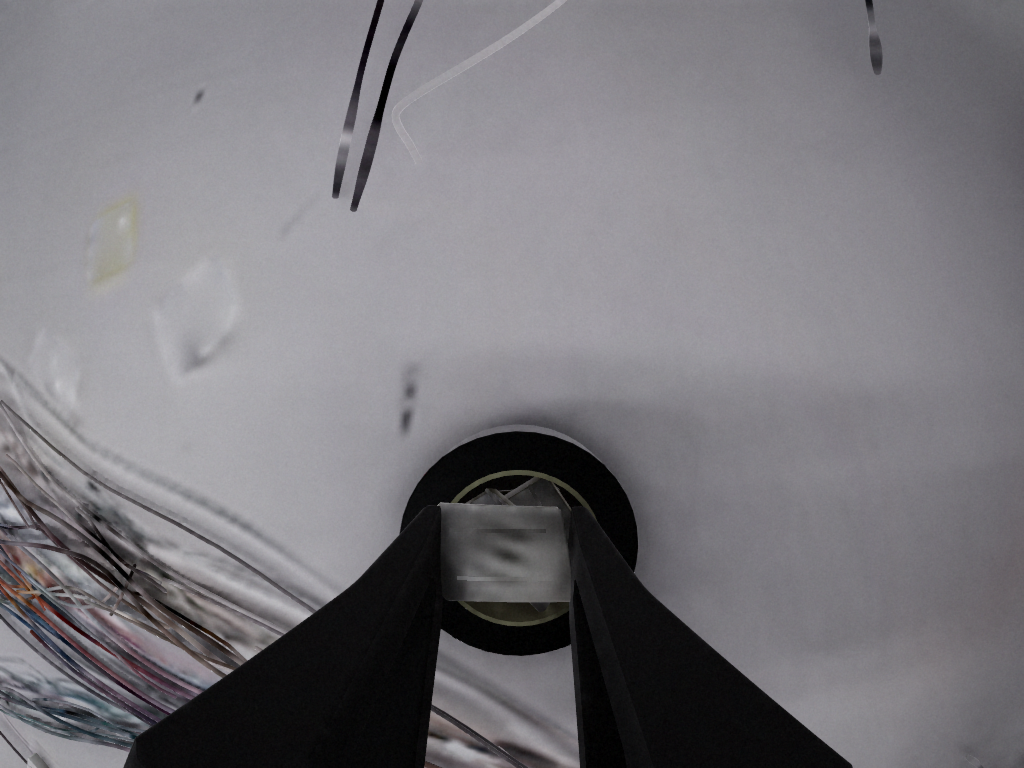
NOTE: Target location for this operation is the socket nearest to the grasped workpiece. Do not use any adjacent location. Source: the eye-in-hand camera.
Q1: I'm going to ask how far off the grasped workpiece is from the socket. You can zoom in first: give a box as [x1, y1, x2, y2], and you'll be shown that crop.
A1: [330, 370, 670, 710]
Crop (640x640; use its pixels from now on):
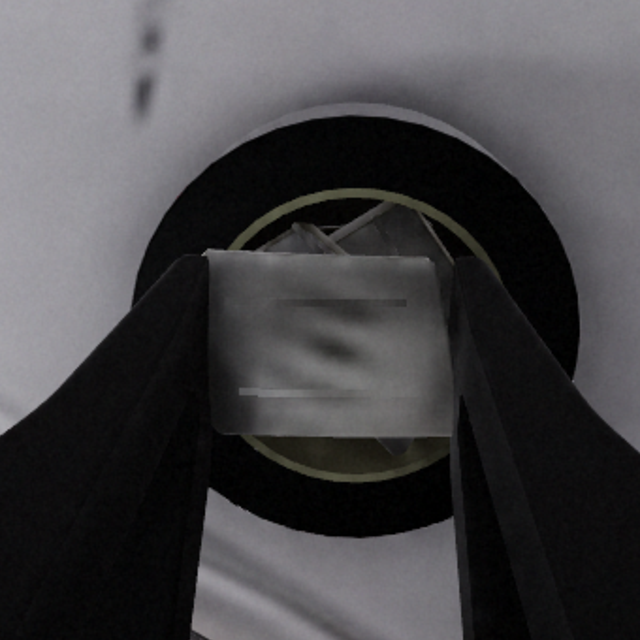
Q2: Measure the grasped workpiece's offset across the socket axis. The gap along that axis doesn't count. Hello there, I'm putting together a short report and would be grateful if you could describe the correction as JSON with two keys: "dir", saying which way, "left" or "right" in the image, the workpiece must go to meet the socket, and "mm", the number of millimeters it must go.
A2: {"dir": "right", "mm": 2.7}
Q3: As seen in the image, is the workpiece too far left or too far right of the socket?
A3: Too far left
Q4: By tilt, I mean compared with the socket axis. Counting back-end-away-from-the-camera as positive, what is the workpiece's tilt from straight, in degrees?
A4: -13.4 degrees
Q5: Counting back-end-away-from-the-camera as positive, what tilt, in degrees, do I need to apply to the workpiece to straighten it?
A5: 13.4 degrees
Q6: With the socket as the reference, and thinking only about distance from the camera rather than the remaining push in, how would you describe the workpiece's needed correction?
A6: Further from the camera
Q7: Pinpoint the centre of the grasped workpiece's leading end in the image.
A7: (333, 338)
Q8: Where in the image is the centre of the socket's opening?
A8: (355, 342)
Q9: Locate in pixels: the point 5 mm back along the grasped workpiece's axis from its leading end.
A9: (331, 342)
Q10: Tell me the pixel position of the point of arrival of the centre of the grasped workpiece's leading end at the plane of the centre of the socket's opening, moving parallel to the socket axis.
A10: (334, 319)
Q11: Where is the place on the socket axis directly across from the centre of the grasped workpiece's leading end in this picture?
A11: (354, 363)
